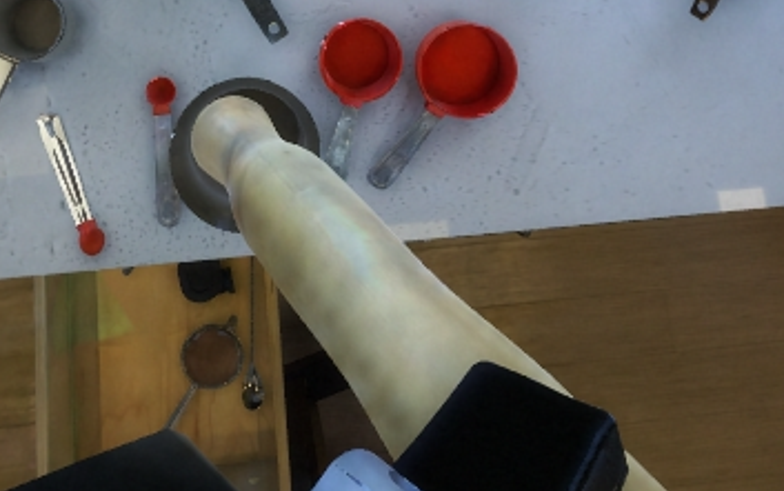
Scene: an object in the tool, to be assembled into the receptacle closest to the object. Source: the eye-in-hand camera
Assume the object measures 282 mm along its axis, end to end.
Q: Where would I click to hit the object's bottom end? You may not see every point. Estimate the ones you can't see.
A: (231,136)
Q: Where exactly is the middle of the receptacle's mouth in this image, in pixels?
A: (245,154)
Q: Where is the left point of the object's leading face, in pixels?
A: (190,139)
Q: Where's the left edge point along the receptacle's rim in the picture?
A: (170,154)
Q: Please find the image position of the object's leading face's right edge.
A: (271,134)
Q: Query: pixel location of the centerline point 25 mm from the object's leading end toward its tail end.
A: (242,149)
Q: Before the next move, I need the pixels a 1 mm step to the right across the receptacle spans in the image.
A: 1.9
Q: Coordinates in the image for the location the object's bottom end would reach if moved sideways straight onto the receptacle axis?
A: (245,155)
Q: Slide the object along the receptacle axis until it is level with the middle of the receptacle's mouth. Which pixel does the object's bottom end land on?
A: (232,135)
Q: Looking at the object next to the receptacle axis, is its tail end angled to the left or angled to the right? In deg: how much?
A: right, 14°
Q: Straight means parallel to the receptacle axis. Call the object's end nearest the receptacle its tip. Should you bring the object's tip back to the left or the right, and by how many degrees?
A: The right, 14°
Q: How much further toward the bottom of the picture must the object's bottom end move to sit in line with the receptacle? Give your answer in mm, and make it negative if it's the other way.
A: 9.6
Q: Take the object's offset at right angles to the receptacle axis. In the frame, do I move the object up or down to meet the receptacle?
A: down
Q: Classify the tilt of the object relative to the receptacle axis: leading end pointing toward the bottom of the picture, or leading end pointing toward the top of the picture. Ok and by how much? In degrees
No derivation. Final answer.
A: up, 10°
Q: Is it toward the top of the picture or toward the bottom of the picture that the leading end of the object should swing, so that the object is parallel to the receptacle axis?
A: down
